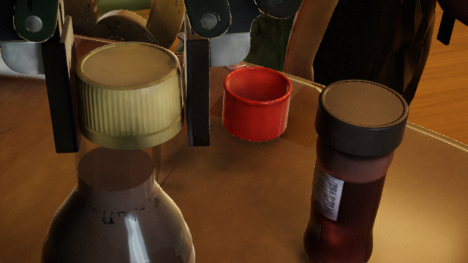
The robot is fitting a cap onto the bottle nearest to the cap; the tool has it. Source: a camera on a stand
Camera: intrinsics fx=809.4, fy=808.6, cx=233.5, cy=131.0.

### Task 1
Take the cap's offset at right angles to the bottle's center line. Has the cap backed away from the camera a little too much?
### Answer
Yes
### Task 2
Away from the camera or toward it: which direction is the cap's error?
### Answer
Away from the camera.
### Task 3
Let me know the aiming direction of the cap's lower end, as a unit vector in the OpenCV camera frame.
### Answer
[-0.01, 0.85, 0.53]
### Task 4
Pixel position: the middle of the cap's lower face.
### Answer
(132, 121)
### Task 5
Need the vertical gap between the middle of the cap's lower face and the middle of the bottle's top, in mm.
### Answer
2.4 mm
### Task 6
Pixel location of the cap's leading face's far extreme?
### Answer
(131, 95)
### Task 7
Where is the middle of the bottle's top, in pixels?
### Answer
(117, 130)
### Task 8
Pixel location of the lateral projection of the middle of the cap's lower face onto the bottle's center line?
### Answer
(117, 124)
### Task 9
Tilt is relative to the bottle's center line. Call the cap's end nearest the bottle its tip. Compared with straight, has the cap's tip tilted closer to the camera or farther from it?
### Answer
Closer to the camera.
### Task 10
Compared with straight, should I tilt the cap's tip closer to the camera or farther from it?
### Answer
Farther from the camera.
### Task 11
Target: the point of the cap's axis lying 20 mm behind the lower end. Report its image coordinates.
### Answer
(128, 64)
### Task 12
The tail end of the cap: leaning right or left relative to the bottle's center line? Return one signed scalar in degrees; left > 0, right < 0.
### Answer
3
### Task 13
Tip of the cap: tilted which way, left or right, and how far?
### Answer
3° to the right
